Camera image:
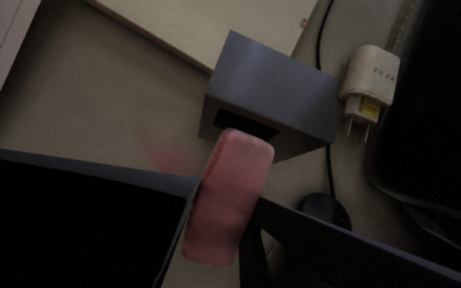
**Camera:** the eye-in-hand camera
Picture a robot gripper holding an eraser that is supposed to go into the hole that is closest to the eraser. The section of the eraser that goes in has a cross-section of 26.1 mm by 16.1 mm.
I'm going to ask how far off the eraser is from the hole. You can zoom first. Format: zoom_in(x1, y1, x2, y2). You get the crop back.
zoom_in(140, 8, 420, 288)
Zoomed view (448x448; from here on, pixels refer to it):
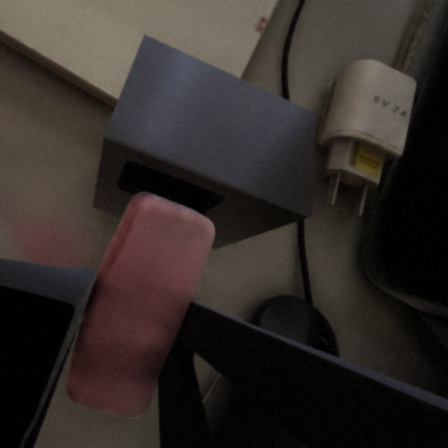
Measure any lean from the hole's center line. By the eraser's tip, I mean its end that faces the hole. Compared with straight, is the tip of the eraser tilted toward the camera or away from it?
The tip is tilted 29° toward the camera.
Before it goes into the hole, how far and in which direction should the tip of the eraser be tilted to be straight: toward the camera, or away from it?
29° away from the camera
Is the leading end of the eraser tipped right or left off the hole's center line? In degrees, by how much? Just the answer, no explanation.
right, 6°
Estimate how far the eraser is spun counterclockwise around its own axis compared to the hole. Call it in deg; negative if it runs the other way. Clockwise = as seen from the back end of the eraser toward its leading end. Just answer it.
-1
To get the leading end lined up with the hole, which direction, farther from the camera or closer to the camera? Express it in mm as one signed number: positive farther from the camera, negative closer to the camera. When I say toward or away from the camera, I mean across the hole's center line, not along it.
5
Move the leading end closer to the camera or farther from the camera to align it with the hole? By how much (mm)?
farther, 5 mm
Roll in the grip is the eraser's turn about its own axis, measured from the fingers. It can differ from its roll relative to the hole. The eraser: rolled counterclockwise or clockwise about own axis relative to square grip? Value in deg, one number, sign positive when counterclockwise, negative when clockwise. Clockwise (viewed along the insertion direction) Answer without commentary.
-1
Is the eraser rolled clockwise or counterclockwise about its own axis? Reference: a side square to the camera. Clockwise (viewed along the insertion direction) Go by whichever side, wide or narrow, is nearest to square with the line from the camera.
clockwise
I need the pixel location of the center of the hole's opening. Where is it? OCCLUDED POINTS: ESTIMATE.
(166, 192)
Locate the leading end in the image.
(174, 203)
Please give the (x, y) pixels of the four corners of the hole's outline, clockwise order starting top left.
(125, 158), (227, 197), (197, 217), (115, 188)
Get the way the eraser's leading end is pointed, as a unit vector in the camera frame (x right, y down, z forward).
[0.34, -0.93, -0.15]
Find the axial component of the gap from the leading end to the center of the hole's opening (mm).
5 mm
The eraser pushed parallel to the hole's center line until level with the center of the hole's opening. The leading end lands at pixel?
(178, 187)
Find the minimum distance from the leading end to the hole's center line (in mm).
5 mm
